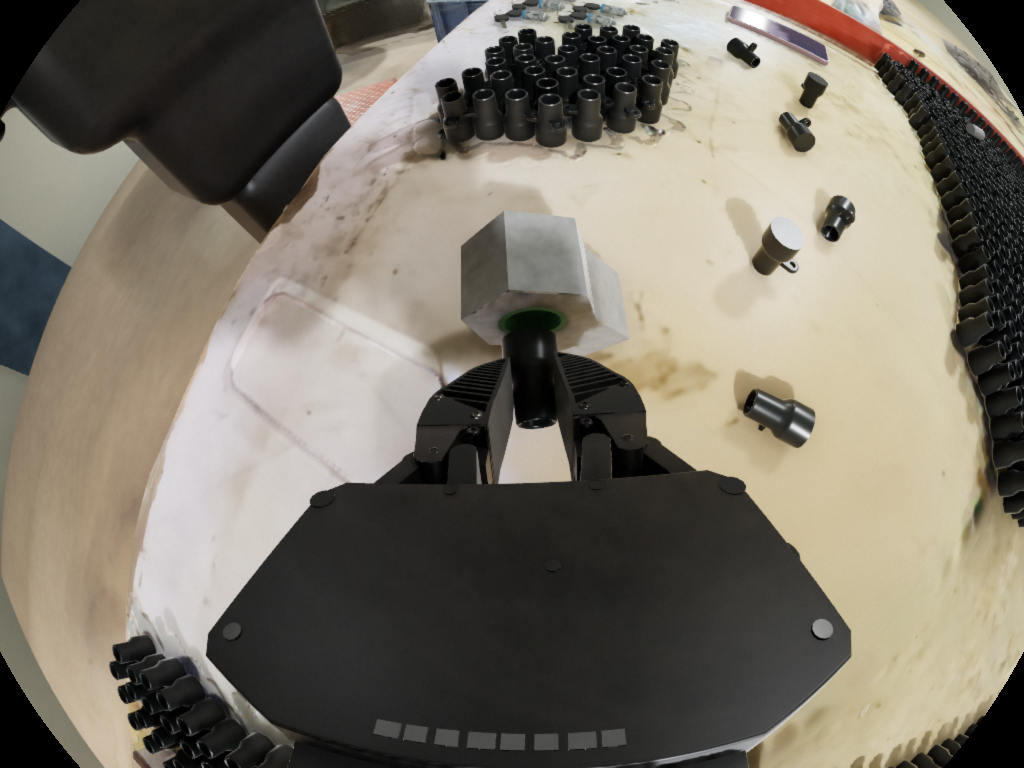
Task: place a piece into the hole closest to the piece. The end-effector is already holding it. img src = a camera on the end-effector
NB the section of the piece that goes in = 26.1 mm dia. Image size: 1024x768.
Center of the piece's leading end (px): (528, 340)
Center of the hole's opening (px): (532, 323)
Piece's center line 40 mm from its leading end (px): (536, 421)
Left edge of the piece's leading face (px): (501, 343)
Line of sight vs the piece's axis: 64°
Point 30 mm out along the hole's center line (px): (537, 384)
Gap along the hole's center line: 6 mm
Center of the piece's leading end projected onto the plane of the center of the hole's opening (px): (528, 328)

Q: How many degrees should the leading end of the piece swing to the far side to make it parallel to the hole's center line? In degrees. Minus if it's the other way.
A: -4

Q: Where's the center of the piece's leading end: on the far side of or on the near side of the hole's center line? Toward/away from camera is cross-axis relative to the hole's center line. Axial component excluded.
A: Far side

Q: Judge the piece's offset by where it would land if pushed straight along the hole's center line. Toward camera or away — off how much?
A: 6 mm away from the camera.
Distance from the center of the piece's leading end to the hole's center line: 6 mm
